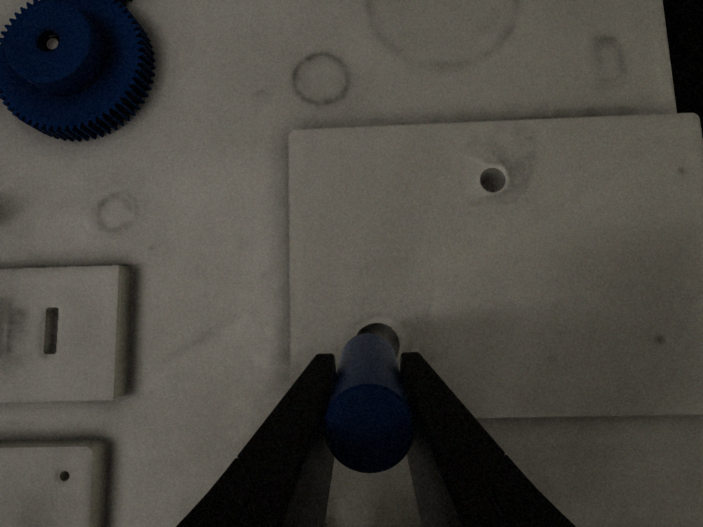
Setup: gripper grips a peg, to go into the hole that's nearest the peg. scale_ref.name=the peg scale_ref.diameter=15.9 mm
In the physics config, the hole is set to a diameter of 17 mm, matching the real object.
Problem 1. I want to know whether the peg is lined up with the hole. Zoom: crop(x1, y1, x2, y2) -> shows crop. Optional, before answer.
crop(280, 270, 450, 440)
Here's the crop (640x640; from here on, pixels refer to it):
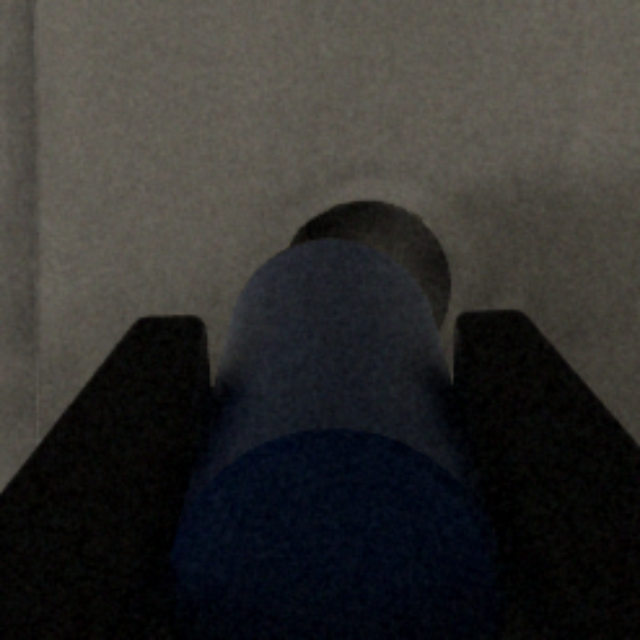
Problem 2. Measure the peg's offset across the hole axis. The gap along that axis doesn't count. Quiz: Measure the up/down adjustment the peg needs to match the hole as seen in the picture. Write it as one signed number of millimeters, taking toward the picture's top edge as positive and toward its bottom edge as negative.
+1.6 mm
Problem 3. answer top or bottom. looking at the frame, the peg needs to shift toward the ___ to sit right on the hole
top
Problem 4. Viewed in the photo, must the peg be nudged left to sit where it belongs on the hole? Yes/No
No
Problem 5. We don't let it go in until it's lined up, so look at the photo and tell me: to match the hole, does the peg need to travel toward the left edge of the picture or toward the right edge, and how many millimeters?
Toward the right edge, 3.2 mm
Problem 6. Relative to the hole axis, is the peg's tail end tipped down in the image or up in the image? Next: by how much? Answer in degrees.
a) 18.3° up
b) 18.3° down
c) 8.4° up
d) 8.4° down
d
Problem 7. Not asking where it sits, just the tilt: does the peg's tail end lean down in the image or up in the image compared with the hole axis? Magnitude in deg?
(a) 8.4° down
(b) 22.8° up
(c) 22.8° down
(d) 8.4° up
a
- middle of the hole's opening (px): [368, 294]
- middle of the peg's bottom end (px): [332, 339]
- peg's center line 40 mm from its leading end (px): [334, 529]
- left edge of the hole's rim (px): [274, 294]
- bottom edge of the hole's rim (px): [368, 390]
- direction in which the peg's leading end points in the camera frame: [0.04, -0.02, 1.00]
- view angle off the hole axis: 4.2°
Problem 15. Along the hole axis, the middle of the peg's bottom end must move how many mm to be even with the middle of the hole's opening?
Can't tell exactly from nearly end-on: probably 16 to 33 mm. A look from the side would help.
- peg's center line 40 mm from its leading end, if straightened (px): [331, 415]
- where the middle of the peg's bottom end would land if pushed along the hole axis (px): [332, 312]
